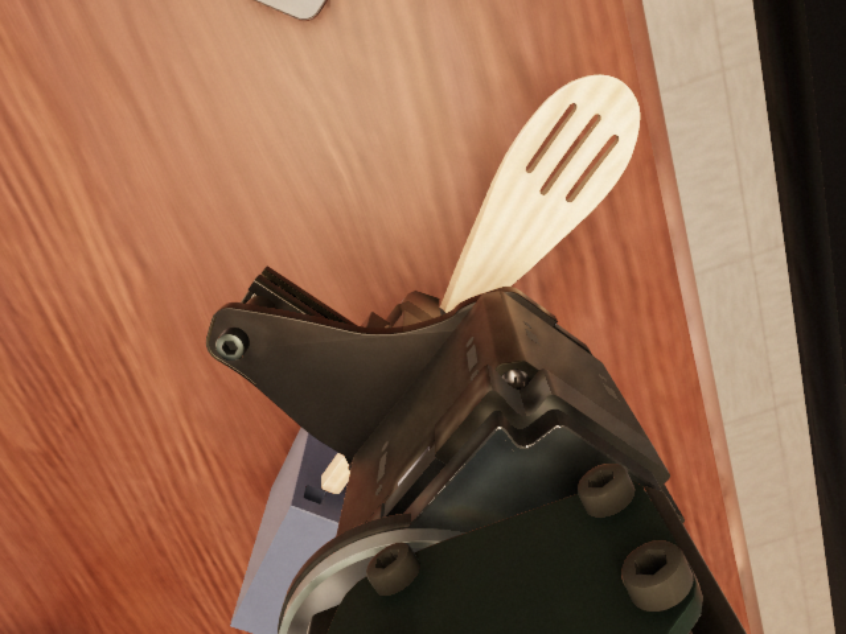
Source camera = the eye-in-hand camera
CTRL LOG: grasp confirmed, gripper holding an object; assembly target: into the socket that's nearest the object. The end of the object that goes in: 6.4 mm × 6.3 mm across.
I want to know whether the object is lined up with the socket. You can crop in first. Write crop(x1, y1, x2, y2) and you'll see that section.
crop(270, 420, 410, 560)
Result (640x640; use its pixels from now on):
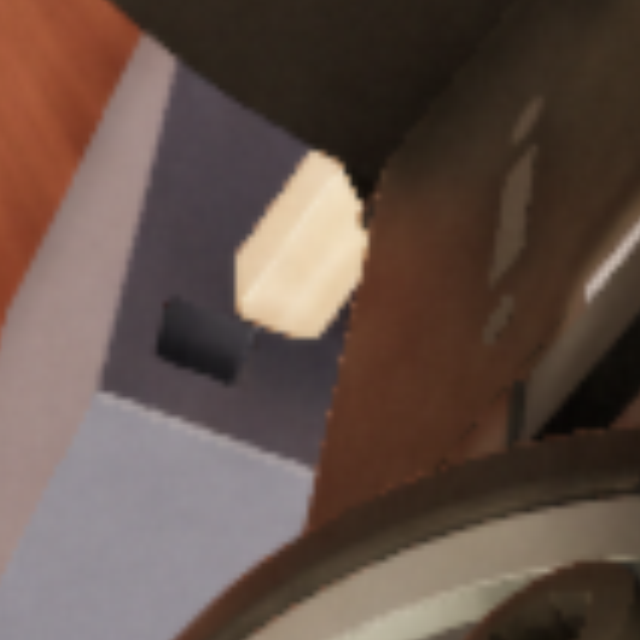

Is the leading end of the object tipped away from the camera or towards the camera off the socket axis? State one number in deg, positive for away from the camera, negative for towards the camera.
1

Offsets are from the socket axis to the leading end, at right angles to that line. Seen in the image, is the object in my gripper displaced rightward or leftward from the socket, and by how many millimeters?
Rightward, 3 mm

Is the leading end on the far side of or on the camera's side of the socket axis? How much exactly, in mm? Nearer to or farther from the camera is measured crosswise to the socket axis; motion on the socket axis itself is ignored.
far side, 3 mm

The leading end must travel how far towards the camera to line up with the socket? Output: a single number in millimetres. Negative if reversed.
3

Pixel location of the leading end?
x=271, y=303

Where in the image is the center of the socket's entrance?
x=208, y=342

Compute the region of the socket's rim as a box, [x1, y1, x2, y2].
[154, 294, 259, 392]

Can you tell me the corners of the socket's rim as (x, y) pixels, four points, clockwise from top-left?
x=167, y=294, x=259, y=329, x=249, y=392, x=154, y=356

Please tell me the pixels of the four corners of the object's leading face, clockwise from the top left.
x=232, y=259, x=310, y=290, x=311, y=348, x=232, y=316

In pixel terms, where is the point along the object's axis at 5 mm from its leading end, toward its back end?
x=308, y=252

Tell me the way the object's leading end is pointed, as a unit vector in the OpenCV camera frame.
[-0.55, 0.78, 0.30]

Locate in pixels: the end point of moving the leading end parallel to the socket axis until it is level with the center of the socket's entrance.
x=254, y=337

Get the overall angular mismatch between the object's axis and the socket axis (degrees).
7°
